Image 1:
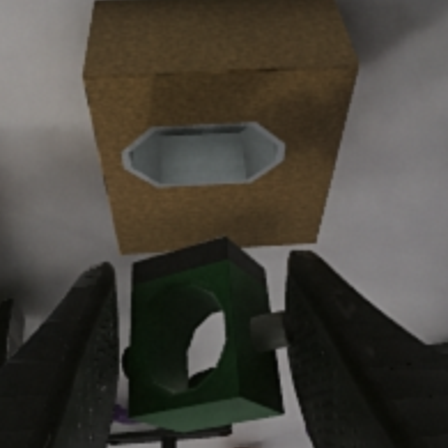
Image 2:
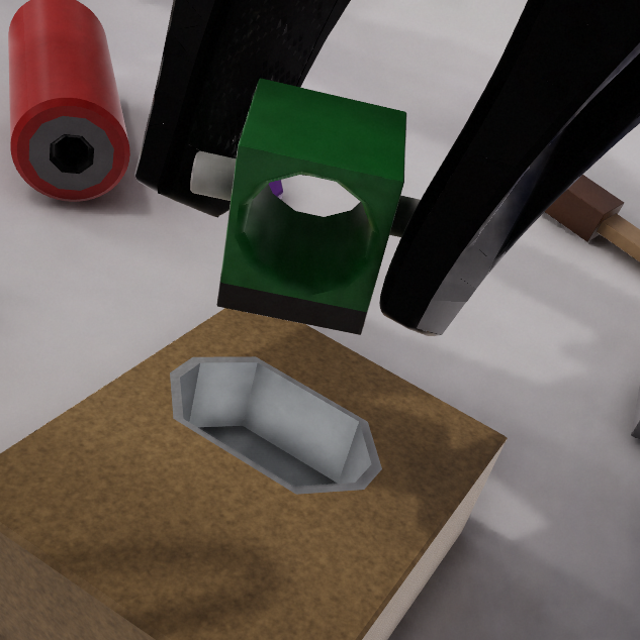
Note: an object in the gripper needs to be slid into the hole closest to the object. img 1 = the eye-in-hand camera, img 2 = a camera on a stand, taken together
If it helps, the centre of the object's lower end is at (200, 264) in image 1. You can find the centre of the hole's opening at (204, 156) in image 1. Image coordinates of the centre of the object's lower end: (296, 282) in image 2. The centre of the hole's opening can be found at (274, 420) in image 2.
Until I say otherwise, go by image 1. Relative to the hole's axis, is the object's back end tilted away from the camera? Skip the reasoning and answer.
yes

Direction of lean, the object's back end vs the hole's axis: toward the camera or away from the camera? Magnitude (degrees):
away, 5.4°

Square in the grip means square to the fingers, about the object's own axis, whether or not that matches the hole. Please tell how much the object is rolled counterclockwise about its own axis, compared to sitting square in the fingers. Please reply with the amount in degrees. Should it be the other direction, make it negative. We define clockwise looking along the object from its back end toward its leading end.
27.9

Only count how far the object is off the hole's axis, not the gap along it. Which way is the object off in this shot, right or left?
It's off to the left.

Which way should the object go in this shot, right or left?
It should go right.
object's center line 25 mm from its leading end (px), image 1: (207, 401)
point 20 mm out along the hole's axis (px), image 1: (208, 228)
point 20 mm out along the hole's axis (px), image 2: (298, 330)
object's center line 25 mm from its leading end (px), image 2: (325, 142)
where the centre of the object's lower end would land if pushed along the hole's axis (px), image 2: (263, 414)
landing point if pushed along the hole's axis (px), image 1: (194, 157)

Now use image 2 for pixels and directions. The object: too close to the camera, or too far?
Too far

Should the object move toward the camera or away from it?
toward
